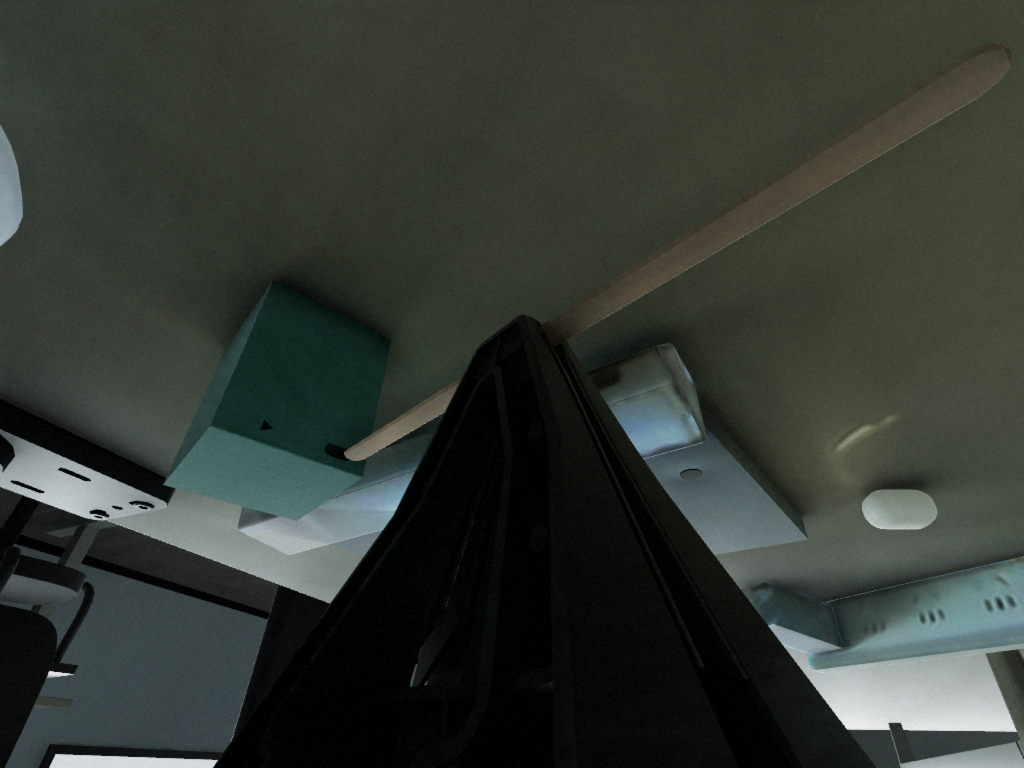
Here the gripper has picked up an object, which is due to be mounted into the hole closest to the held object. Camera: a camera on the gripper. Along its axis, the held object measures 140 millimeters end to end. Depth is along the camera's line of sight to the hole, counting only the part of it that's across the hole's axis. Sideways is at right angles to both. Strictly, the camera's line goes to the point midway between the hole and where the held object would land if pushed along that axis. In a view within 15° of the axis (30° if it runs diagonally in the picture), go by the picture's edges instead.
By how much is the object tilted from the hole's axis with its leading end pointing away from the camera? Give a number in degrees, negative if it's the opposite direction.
4

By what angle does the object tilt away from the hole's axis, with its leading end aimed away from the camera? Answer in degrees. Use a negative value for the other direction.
4

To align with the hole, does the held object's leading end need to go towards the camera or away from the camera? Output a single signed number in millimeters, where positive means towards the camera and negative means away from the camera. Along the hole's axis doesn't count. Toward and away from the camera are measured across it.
-4.0

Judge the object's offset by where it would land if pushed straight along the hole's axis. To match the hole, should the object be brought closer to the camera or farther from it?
Farther

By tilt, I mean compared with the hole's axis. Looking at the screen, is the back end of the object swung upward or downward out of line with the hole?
downward

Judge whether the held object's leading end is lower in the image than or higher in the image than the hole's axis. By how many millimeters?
Lower, 3.3 mm
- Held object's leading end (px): (350, 457)
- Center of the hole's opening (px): (338, 452)
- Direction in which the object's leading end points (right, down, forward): [-0.66, 0.37, 0.65]
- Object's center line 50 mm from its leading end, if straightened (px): (459, 378)
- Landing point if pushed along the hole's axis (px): (335, 468)
